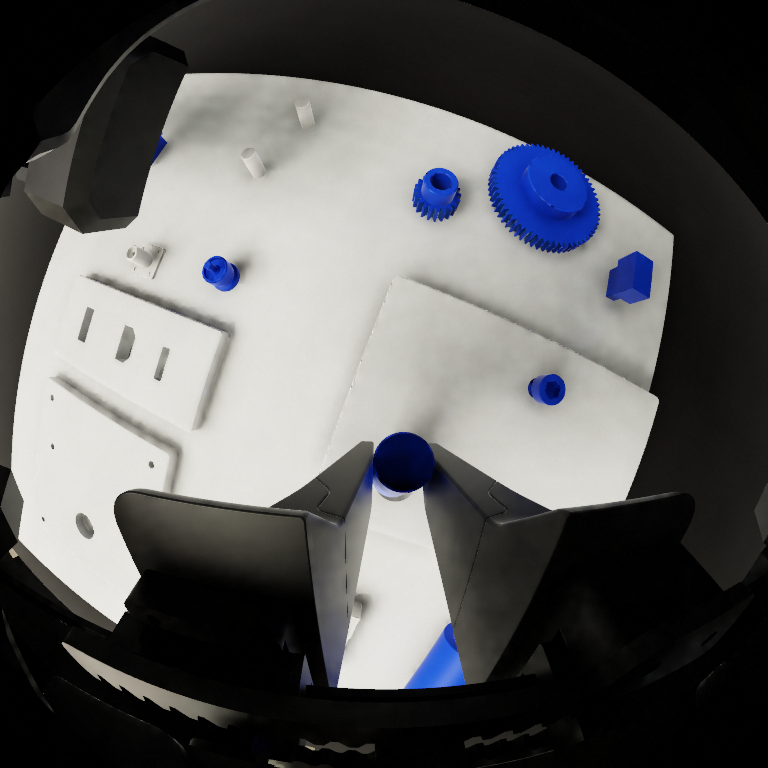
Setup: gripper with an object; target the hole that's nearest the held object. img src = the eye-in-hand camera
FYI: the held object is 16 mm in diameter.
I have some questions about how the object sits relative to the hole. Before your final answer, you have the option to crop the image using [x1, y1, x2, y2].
[300, 410, 500, 610]
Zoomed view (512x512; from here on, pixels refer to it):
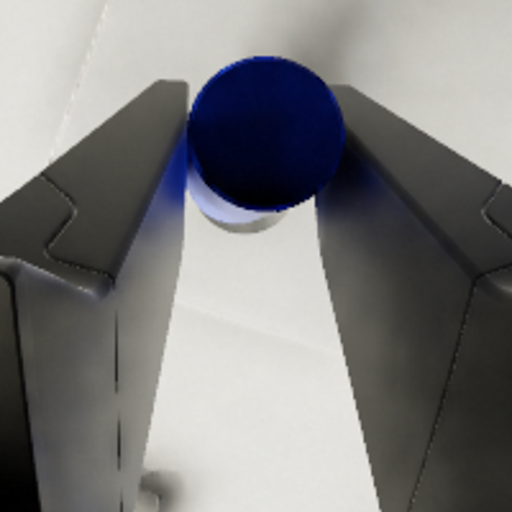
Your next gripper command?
Tilt the object's tail end 4° left and 20° away from the camera, pivoting on its leading end. Shift the object 0.12 cm right and 0.46 cm away from the camera. Then guide it straight in.
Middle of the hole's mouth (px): (246, 185)
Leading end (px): (236, 172)
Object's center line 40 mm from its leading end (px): (259, 142)
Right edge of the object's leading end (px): (287, 164)
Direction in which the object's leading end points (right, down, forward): [-0.04, 0.34, 0.94]
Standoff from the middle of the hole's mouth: 0.69 cm
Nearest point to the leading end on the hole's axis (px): (248, 198)
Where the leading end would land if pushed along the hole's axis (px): (234, 160)
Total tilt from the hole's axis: 21°
